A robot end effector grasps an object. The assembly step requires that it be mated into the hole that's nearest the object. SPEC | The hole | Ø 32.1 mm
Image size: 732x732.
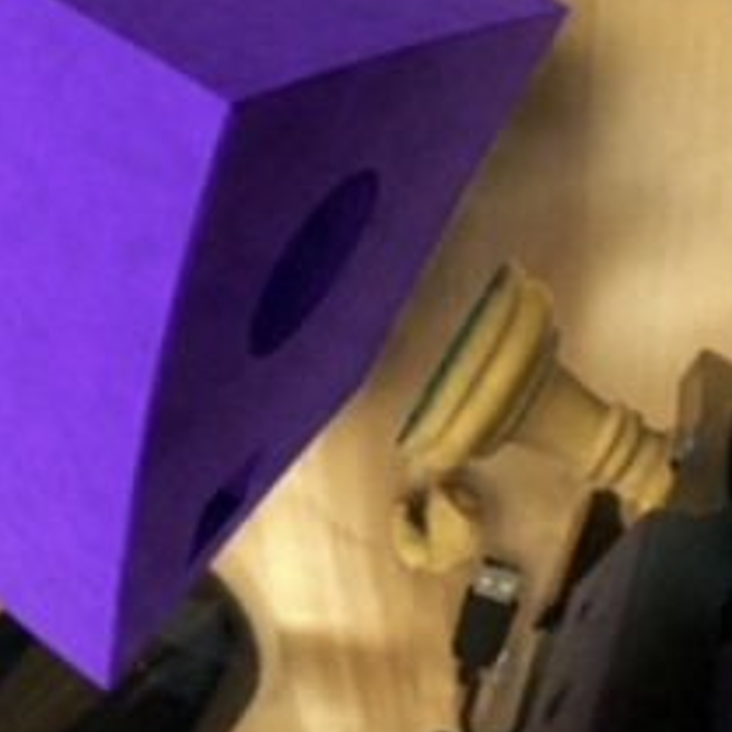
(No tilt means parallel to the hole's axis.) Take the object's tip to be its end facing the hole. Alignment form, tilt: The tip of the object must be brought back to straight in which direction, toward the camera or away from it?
The tip must be brought back 5° away from the camera.
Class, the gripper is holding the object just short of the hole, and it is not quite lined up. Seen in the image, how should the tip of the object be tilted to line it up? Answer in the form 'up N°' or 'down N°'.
up 3°
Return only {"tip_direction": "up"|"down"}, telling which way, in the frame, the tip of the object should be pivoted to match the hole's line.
{"tip_direction": "up"}
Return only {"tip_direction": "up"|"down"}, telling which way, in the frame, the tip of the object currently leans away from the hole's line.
{"tip_direction": "down"}
